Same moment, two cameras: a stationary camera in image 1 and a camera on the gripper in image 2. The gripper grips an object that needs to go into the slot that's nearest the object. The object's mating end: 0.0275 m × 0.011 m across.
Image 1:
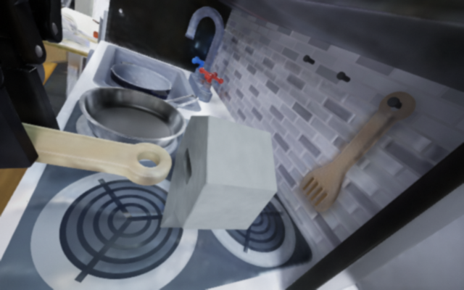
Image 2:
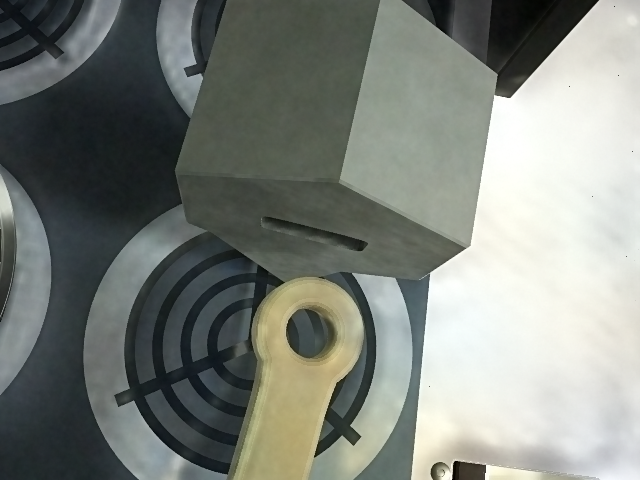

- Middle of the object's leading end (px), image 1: [170, 167]
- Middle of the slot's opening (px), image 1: [187, 165]
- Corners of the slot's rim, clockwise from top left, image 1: [187, 146], [192, 173], [186, 186], [182, 158]
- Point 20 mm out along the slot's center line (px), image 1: [157, 160]
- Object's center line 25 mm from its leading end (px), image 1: [128, 160]
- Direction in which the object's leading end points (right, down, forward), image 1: [0.89, 0.22, 0.40]
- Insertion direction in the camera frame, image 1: [0.87, 0.20, 0.46]
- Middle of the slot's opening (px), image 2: [313, 234]
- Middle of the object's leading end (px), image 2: [323, 281]
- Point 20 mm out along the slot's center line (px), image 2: [296, 307]
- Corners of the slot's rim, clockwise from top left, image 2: [262, 214], [370, 241], [360, 252], [259, 227]
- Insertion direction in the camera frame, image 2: [0.21, -0.94, 0.28]
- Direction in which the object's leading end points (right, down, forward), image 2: [0.28, -0.93, 0.26]
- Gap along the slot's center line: 11.7 mm
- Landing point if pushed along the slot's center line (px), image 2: [332, 238]
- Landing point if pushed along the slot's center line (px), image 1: [187, 169]
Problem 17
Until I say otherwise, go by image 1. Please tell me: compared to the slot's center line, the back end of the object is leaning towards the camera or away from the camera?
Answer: Away
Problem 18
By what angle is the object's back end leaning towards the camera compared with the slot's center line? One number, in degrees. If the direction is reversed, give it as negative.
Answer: -4
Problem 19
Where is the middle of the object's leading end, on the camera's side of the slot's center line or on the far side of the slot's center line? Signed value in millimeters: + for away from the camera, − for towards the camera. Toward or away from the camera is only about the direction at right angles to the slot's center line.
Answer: -4.1
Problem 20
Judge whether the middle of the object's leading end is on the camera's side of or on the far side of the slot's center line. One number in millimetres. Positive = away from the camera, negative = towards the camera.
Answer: -4.1
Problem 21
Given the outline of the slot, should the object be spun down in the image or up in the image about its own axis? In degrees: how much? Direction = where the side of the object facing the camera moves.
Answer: 9° up
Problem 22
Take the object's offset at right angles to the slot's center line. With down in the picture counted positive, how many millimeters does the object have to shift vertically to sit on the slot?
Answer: -3.1 mm
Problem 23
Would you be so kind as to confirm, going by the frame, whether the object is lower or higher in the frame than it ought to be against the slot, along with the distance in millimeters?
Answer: Lower, 3.1 mm
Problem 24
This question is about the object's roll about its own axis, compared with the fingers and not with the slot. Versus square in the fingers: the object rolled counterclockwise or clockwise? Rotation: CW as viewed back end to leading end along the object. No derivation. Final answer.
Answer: Clockwise
